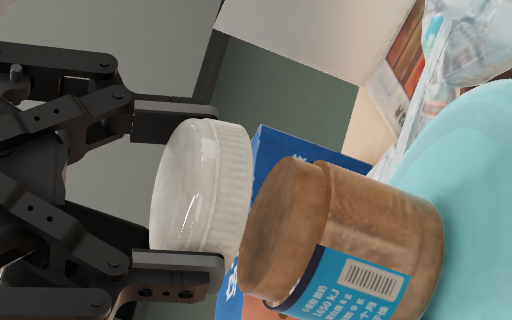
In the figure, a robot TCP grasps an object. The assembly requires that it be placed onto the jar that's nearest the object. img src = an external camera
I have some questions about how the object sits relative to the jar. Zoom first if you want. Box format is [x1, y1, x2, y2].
[70, 20, 370, 320]
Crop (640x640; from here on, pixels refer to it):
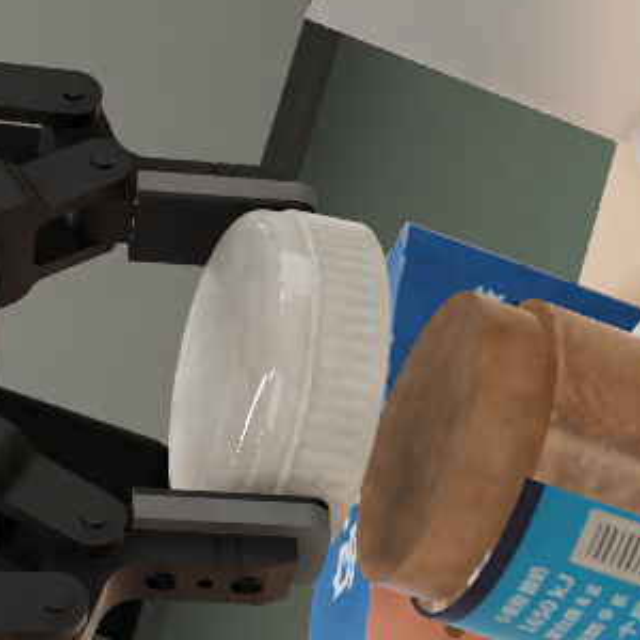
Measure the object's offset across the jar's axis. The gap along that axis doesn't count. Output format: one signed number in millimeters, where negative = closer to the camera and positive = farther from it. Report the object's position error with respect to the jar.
7.5
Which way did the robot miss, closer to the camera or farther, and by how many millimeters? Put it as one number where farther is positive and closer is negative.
+7.5 mm
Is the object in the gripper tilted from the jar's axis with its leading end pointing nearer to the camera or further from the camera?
further
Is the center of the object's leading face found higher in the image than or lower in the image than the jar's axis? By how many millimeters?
higher, 2.0 mm
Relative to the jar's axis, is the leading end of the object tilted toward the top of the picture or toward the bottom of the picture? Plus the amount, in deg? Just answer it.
up, 8.7°
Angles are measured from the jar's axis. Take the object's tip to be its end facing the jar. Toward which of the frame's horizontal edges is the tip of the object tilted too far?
Toward the top edge
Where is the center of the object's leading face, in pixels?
[328, 393]
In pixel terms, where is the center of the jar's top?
[418, 435]
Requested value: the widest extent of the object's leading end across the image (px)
346 px
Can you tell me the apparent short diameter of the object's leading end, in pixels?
105 px
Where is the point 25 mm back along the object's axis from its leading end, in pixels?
[210, 372]
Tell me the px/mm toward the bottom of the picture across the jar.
5.0
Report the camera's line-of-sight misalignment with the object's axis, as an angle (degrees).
72.3°
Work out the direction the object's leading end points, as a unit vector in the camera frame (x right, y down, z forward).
[0.93, 0.18, 0.32]
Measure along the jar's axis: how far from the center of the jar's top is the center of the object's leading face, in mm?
18.5 mm
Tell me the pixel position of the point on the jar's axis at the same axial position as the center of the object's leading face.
[334, 405]
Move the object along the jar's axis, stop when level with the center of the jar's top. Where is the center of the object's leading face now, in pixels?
[411, 422]
